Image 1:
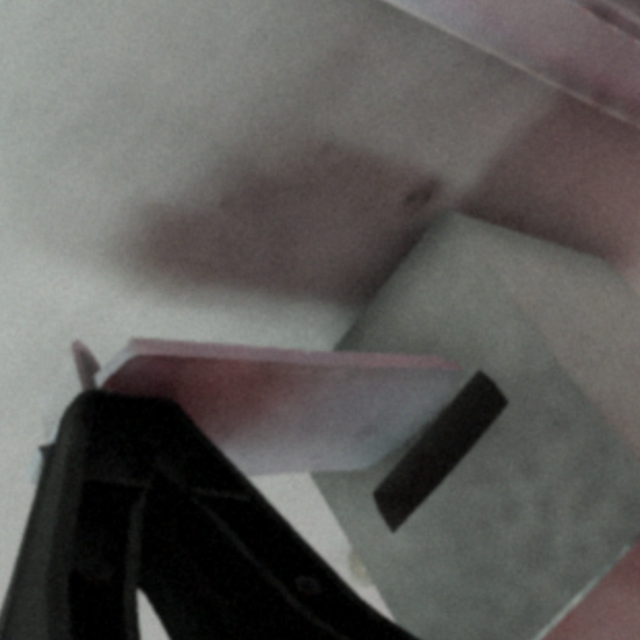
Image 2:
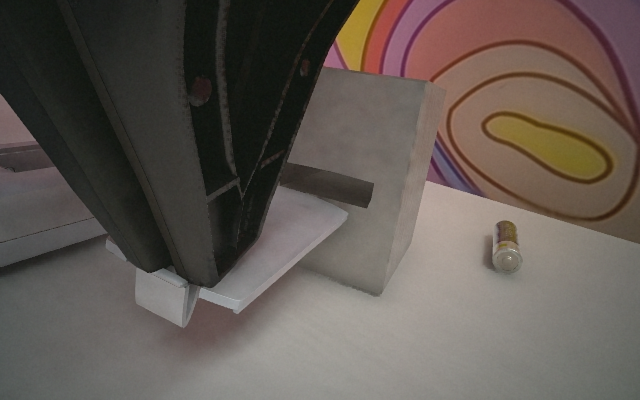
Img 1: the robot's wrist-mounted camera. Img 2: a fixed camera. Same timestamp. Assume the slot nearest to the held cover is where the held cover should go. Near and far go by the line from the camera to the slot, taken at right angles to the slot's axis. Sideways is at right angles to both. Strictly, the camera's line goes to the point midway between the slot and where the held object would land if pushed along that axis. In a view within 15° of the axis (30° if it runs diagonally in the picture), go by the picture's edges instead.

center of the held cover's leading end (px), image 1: (423, 416)
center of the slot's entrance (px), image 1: (437, 452)
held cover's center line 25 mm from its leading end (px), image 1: (304, 415)
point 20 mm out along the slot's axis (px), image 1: (347, 445)
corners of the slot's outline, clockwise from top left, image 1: (482, 365), (510, 404), (393, 536), (369, 496)
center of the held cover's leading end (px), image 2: (311, 199)
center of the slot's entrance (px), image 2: (323, 183)
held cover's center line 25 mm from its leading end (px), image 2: (274, 219)
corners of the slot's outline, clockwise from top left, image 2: (281, 159), (374, 181), (369, 209), (277, 185)
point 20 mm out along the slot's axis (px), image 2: (292, 197)
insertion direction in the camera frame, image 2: [0.39, -0.20, 0.90]
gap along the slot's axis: 1.6 mm
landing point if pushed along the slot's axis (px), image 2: (313, 198)
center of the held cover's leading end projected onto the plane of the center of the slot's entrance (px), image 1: (429, 416)
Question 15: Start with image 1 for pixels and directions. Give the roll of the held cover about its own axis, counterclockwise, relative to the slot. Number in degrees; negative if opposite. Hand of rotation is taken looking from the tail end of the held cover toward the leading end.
-6
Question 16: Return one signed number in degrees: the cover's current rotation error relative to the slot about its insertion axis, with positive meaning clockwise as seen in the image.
6
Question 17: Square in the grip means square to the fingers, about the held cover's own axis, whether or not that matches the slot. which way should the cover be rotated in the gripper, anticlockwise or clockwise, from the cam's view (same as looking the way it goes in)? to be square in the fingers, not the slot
anticlockwise
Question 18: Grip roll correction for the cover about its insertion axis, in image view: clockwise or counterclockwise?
counterclockwise
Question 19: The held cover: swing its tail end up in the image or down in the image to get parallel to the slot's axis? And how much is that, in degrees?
4 degrees up
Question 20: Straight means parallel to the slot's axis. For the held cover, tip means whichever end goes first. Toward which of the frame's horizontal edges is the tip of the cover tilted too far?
Toward the top edge
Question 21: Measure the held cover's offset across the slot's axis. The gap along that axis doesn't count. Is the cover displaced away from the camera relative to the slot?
Yes
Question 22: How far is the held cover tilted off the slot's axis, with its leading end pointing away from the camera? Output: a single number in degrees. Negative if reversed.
-1
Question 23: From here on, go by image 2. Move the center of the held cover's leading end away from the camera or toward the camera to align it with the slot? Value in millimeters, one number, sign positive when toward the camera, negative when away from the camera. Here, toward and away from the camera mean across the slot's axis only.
5.0
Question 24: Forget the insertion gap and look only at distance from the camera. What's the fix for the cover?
Move it toward the camera.
